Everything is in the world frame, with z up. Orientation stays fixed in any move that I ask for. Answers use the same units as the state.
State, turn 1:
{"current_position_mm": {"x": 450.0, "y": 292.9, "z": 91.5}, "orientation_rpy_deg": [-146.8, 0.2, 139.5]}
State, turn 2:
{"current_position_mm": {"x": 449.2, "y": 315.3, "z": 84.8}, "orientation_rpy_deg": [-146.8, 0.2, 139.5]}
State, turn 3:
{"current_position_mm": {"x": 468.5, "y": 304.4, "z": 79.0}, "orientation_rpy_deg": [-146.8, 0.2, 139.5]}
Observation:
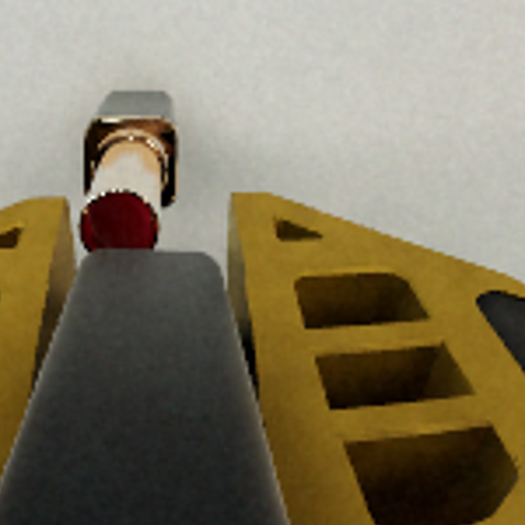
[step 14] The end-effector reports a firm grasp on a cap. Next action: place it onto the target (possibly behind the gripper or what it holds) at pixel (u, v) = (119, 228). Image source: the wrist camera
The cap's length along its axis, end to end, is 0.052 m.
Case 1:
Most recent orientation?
[-146.8, 0.2, 139.5]
